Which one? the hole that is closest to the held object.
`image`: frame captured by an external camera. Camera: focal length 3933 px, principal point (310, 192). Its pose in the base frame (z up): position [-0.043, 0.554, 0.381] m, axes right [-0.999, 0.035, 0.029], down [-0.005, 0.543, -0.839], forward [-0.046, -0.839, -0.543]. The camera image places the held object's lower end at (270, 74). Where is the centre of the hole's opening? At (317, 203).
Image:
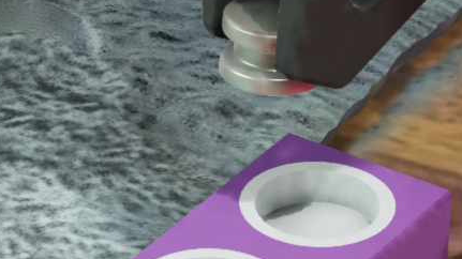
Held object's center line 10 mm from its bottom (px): (275, 18)
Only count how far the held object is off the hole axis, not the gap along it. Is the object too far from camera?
Yes
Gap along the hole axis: 22 mm
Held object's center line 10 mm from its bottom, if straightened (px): (272, 21)
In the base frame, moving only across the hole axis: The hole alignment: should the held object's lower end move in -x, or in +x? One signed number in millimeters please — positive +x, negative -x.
-8
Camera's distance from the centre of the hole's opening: 64.8 cm
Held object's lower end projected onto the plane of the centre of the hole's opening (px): (267, 189)
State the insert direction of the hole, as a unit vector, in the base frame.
[0.00, 0.00, -1.00]
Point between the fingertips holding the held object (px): (271, 60)
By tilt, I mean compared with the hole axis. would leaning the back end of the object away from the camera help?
no
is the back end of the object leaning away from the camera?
yes
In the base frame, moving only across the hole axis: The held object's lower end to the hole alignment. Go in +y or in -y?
+y
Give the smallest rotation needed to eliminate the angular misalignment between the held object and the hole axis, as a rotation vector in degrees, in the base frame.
[-5, 3, 0]
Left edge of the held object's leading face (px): (218, 70)
